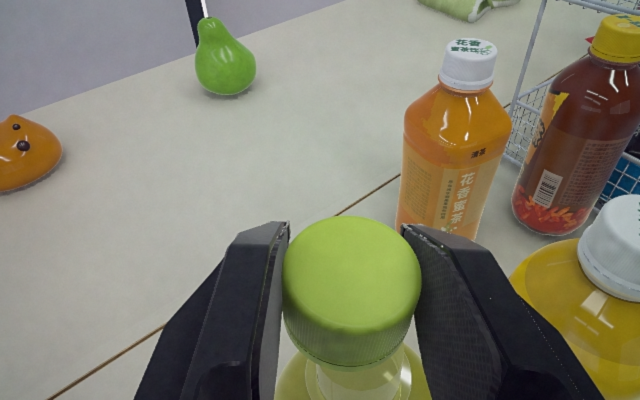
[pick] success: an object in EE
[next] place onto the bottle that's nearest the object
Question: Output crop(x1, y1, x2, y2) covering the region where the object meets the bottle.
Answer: crop(240, 160, 480, 400)
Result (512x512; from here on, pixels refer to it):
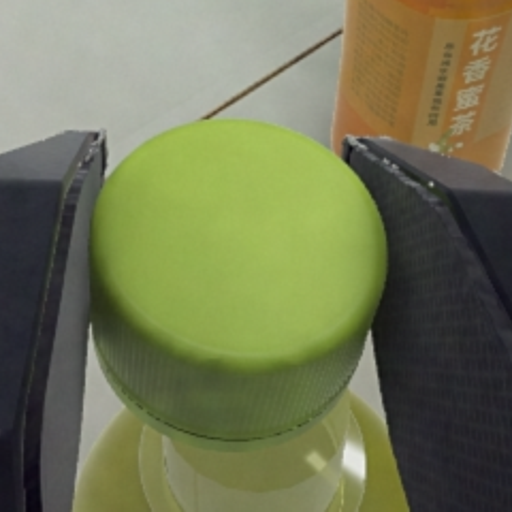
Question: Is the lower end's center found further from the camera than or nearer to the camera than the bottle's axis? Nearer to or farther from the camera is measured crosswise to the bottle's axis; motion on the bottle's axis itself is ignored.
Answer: Nearer
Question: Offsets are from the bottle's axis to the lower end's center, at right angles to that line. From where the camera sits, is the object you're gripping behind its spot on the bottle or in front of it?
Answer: In front
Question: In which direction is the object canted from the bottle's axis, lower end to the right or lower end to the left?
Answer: Left
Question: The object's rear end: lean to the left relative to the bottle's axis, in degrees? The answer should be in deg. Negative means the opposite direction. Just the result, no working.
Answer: -4.9
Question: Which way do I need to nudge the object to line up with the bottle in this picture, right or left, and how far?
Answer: Right, 3 mm
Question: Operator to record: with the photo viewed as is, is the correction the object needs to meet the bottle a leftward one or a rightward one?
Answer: Rightward
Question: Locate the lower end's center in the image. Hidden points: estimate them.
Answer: [225, 319]
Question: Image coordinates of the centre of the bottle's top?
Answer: [254, 395]
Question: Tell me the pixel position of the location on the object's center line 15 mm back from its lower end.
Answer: [236, 243]
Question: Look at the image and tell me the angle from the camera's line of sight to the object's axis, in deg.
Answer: 29.4°
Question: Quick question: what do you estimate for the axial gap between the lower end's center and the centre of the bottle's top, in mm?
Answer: 20 mm
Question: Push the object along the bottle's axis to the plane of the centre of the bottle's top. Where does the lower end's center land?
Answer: [226, 407]
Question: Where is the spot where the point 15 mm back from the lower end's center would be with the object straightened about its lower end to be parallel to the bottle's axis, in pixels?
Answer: [223, 237]
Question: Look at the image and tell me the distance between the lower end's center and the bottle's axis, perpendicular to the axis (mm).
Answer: 4 mm
